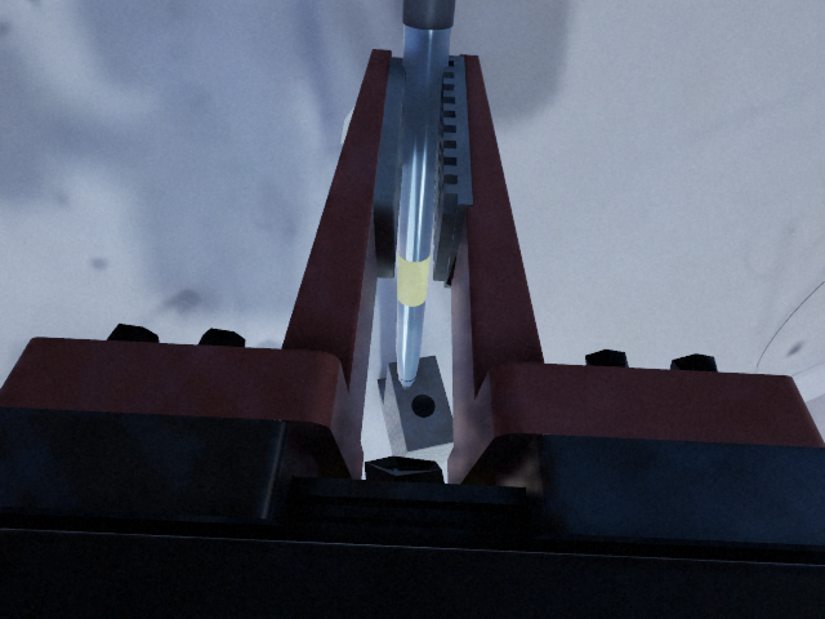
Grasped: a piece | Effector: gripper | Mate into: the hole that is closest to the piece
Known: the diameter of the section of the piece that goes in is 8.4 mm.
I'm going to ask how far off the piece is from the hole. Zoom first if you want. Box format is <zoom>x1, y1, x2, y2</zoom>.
<zoom>350, 320, 480, 450</zoom>
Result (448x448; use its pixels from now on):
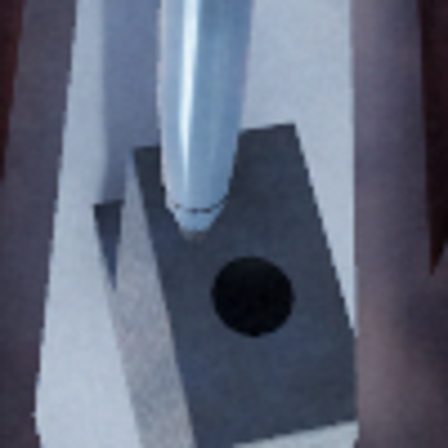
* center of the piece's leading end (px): (193, 234)
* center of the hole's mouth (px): (252, 296)
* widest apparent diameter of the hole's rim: 84 px
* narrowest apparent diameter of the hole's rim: 78 px
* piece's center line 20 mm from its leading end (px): (199, 130)
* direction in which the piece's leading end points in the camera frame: [-0.04, 0.68, 0.74]
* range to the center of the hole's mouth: 17.5 cm
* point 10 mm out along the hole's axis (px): (263, 267)
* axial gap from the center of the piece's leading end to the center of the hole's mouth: 10.7 mm
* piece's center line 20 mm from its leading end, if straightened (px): (209, 163)
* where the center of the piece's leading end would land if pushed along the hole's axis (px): (186, 266)
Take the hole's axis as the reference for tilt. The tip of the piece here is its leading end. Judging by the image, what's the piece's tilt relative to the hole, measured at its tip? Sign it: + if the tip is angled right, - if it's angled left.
5.7°
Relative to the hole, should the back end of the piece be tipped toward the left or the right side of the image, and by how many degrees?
Toward the right side, 5.7 degrees
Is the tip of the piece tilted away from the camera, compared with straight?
No
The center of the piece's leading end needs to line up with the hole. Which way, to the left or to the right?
right
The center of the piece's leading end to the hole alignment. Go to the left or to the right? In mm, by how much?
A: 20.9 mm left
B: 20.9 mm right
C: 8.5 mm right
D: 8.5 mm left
C
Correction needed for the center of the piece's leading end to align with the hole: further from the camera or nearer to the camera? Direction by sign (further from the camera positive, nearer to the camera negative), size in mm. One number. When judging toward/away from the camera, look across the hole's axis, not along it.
-1.1
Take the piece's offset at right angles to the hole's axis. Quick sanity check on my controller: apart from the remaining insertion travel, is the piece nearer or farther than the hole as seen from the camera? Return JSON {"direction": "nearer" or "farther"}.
{"direction": "farther"}
